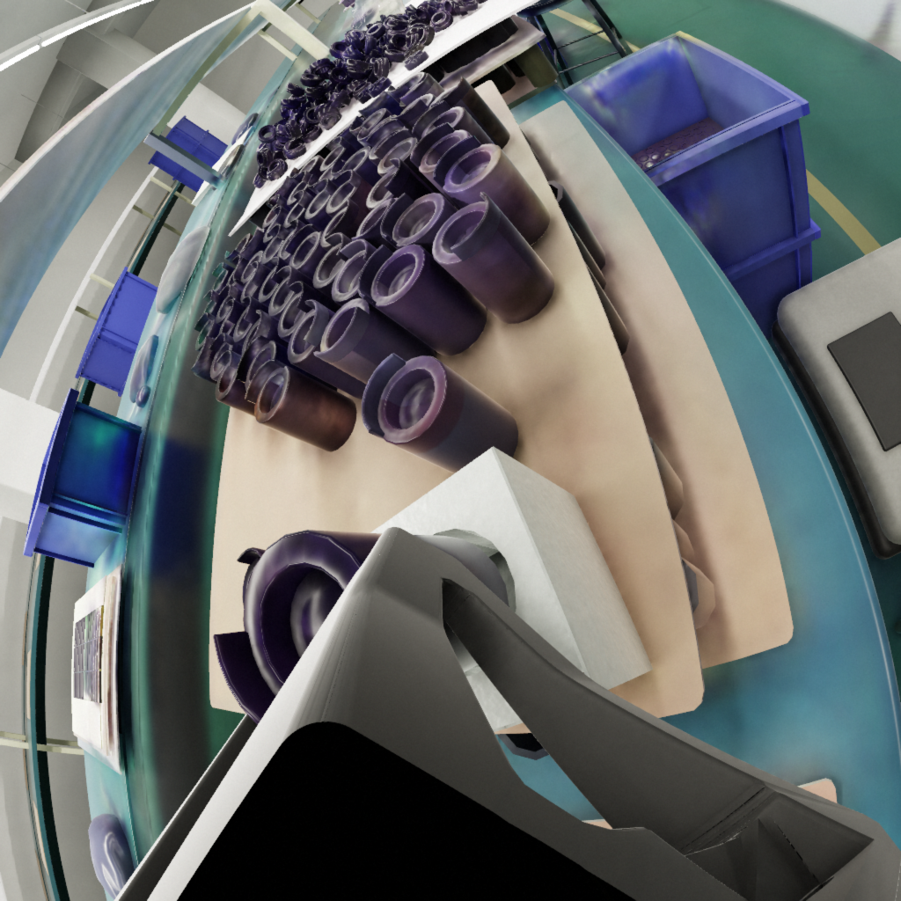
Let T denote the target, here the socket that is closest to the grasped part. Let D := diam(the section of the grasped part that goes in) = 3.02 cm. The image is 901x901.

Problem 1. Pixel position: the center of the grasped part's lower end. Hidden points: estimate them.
[444, 604]

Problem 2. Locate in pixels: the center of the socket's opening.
[448, 603]

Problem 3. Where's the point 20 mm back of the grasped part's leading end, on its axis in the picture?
[393, 616]

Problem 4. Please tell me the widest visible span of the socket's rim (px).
150

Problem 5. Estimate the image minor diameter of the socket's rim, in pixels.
122

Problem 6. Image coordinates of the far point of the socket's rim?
[392, 597]

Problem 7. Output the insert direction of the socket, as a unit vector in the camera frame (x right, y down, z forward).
[0.60, 0.31, 0.74]

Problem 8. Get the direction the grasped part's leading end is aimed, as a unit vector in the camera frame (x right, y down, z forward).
[0.46, 0.17, 0.87]

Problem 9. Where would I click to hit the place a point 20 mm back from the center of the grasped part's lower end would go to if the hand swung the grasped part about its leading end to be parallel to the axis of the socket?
[380, 596]

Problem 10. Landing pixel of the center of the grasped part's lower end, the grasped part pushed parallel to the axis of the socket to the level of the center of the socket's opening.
[455, 605]

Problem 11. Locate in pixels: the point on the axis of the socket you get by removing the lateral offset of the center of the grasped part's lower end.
[438, 602]

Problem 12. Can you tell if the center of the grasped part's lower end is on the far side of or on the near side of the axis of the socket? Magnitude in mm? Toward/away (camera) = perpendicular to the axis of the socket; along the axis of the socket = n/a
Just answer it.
1.9 mm to the near side

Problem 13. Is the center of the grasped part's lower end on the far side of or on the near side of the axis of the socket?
near side

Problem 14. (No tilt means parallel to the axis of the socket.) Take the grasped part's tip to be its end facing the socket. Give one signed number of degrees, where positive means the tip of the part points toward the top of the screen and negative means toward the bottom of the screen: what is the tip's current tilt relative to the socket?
9

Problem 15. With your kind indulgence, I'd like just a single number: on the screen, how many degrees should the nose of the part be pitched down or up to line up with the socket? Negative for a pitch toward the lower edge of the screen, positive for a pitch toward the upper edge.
-9°

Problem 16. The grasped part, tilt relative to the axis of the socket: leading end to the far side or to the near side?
far side

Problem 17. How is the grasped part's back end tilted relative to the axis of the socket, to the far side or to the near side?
near side
